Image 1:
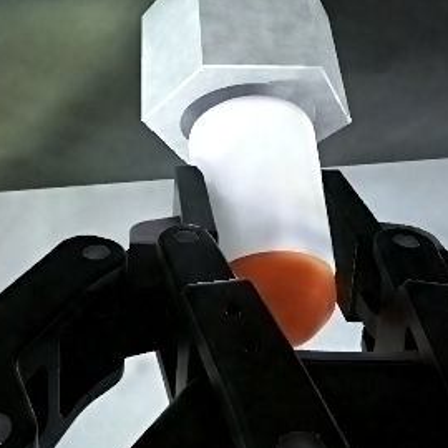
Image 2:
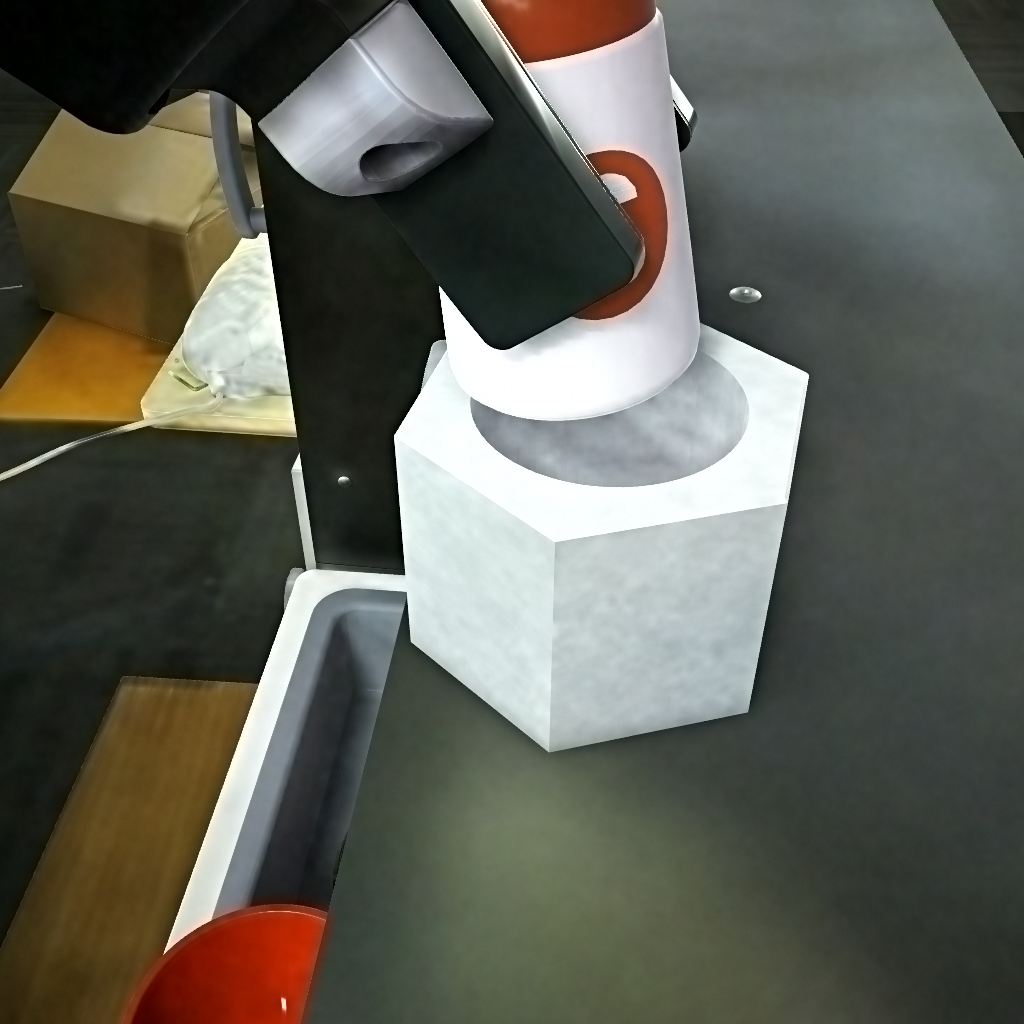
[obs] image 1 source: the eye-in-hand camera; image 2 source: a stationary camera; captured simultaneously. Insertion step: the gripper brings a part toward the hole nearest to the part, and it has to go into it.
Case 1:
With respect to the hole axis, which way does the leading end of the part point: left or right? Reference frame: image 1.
left
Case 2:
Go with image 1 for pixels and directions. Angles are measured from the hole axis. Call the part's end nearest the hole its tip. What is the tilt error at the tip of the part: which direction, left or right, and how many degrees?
Left, 2°
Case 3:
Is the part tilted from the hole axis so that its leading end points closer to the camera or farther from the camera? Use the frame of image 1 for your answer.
farther
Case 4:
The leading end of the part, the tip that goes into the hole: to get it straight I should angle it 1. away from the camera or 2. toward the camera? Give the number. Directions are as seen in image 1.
2
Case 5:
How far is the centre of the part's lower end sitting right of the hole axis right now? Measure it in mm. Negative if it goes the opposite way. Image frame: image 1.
+0.4
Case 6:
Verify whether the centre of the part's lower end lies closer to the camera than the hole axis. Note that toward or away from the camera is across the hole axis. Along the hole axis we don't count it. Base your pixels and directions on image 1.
yes
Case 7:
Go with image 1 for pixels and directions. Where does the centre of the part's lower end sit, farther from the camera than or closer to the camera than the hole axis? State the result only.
closer
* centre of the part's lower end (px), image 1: x=249, y=131
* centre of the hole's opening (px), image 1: x=246, y=122
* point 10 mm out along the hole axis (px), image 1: x=250, y=151
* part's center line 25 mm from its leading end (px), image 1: x=260, y=206
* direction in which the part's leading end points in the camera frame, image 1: [0.00, -0.74, 0.68]
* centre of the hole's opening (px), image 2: x=608, y=401
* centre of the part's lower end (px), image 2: x=575, y=360
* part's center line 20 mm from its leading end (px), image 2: x=559, y=228
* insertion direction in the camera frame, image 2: [0.00, 0.77, 0.64]
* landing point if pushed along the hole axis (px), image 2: x=574, y=398
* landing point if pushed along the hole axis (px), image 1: x=247, y=113
